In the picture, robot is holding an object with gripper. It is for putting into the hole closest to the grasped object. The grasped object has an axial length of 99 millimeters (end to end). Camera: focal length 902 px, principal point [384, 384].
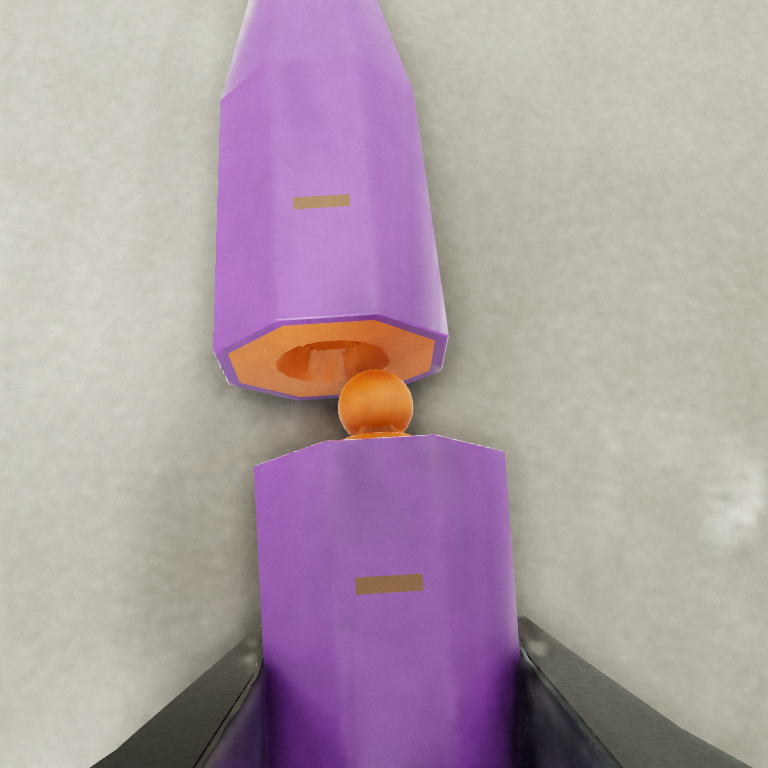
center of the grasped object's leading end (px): [373, 372]
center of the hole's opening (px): [333, 361]
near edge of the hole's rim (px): [331, 341]
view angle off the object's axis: 70 deg
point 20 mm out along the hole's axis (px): [341, 491]
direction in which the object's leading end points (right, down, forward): [-0.06, -0.94, 0.33]
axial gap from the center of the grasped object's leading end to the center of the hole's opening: 2.9 mm
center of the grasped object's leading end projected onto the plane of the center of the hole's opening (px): [372, 353]
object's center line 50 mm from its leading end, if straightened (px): [399, 733]
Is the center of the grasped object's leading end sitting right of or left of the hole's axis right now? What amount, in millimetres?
right, 5.8 mm
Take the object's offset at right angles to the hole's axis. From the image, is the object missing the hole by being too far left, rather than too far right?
No
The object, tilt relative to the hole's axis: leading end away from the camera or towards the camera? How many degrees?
away, 1 deg
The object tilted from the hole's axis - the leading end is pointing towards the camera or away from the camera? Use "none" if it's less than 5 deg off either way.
none
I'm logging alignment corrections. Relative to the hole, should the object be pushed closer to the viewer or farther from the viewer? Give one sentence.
It should be pushed farther from the viewer.
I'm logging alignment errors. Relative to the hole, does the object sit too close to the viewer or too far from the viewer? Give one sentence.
It sits too close to the viewer.
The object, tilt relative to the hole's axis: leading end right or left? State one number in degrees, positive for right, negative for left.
+1
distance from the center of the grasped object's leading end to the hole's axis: 6.3 mm
